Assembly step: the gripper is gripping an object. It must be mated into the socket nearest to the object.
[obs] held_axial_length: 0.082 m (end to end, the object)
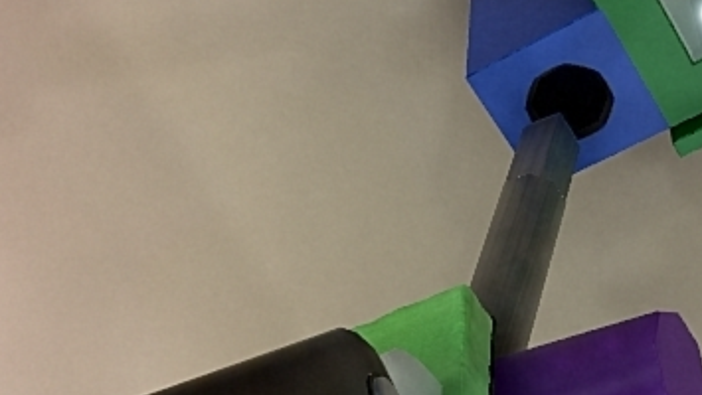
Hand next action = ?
Swing the object's back end 11° right and 4° closer to the camera, pivoting on its leading end. Shift the object 3.1 mm right and 3.1 mm closer to the camera. Then push it straight in.

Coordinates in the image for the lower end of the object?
[554, 129]

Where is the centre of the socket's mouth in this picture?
[569, 103]

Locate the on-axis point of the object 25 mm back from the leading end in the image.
[528, 213]

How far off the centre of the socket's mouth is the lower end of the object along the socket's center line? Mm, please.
3.9 mm

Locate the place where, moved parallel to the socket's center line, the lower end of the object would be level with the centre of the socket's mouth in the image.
[553, 118]
